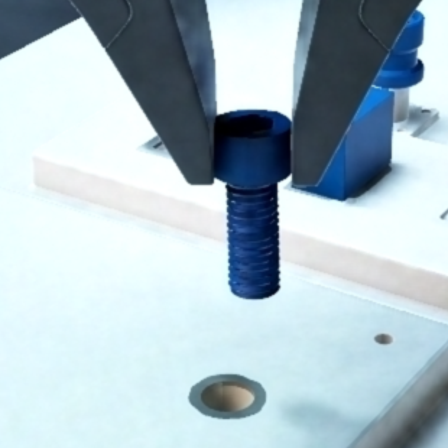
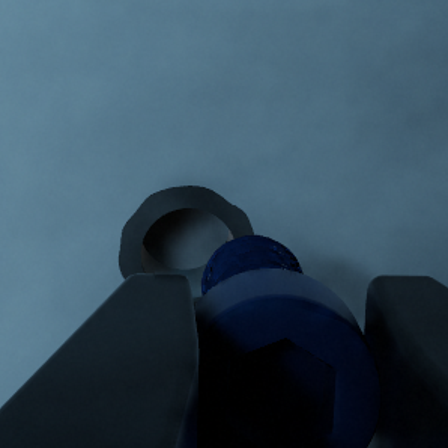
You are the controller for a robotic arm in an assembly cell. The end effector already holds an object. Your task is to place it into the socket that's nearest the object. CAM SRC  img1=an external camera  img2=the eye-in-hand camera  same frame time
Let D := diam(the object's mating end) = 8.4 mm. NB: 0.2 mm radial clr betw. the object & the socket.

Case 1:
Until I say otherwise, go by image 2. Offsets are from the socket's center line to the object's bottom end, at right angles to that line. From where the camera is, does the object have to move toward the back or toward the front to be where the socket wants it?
back

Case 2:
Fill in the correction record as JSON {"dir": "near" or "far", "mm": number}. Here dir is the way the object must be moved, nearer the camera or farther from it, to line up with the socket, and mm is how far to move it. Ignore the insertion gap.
{"dir": "far", "mm": 2.2}

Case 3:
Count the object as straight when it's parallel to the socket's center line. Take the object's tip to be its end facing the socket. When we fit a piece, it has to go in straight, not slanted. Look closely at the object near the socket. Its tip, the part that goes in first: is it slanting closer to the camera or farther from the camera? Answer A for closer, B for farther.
B

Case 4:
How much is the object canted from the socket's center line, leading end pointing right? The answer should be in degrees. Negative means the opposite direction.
0

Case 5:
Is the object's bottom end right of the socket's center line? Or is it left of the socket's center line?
Right

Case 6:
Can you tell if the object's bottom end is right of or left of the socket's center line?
Right
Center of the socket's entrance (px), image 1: [227, 396]
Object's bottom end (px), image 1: [254, 288]
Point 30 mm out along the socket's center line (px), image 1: [226, 235]
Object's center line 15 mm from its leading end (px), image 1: [252, 201]
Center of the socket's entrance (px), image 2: [188, 254]
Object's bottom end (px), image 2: [252, 284]
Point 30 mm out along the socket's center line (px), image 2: [207, 373]
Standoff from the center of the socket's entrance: 18.8 mm
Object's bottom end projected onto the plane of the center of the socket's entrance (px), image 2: [235, 221]
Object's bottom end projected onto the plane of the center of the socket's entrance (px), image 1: [254, 385]

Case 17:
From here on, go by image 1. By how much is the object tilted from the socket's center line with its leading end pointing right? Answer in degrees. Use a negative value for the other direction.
+1
